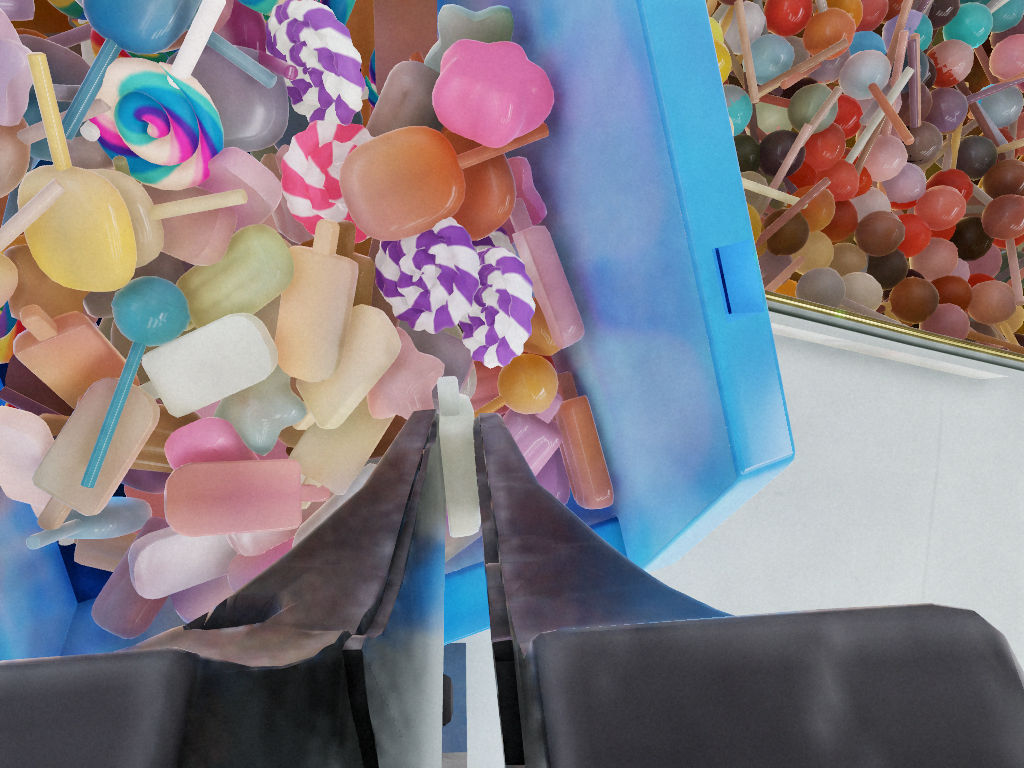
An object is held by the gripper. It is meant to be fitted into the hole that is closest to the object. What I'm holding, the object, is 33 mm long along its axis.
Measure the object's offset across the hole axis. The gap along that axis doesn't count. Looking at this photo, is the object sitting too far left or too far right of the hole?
It's sitting too far right.
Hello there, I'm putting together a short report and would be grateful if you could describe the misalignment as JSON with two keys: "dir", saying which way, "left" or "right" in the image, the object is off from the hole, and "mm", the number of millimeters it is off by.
{"dir": "right", "mm": 5}
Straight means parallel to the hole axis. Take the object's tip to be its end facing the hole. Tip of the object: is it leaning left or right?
Right.
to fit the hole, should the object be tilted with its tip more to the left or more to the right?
left
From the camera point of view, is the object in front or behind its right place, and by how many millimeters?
In front, 5 mm
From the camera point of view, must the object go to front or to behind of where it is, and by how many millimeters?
To behind, 5 mm
